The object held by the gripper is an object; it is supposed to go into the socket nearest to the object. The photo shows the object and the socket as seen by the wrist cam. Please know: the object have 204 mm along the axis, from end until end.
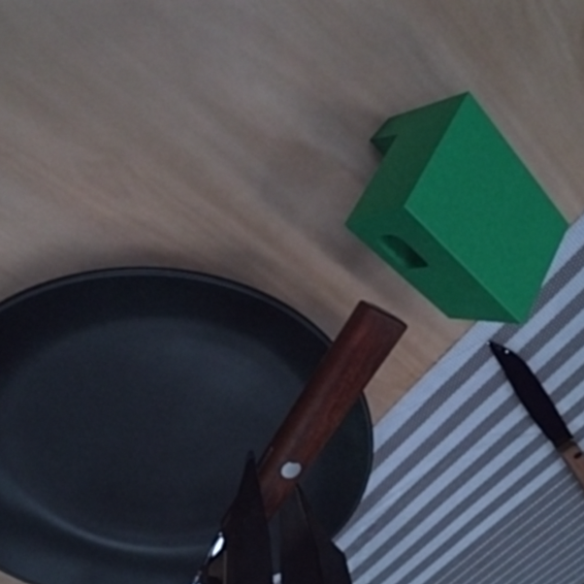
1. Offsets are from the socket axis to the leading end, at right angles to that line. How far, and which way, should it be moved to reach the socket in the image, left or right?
4.1 mm left

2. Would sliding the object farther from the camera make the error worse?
Yes

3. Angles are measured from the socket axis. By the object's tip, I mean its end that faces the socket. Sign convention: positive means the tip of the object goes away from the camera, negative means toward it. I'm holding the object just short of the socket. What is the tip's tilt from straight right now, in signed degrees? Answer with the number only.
-20

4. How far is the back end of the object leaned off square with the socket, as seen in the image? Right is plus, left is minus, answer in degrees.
-5°

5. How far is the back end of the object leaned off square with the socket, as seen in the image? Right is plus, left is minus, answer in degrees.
-5°

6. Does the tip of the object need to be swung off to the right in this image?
No.
